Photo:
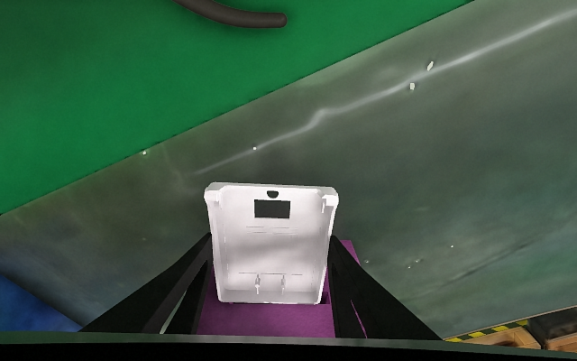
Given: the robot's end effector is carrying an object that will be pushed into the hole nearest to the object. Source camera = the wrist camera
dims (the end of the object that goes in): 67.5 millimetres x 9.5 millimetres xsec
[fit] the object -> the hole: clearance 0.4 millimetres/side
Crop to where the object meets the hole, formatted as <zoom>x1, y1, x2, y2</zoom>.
<zoom>160, 111, 410, 361</zoom>
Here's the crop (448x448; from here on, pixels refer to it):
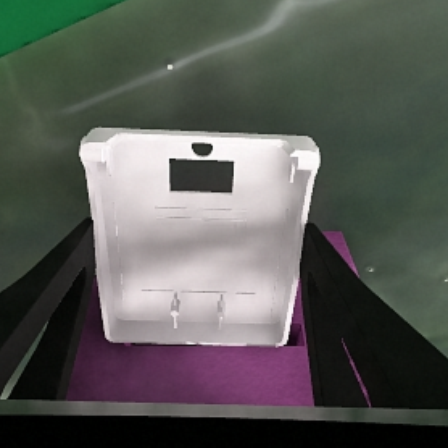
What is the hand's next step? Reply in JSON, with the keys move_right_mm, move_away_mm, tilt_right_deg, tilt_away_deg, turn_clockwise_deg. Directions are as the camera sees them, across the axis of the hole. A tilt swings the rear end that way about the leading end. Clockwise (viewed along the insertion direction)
{"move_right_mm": 6.9, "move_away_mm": 0.7, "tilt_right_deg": -1, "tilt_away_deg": 4, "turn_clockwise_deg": 0}
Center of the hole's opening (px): [215, 333]
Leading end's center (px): [197, 334]
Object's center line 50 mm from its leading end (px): [199, 236]
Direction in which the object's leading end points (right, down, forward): [-0.05, 0.87, 0.48]
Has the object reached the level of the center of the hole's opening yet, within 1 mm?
Yes
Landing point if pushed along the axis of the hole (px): [197, 335]
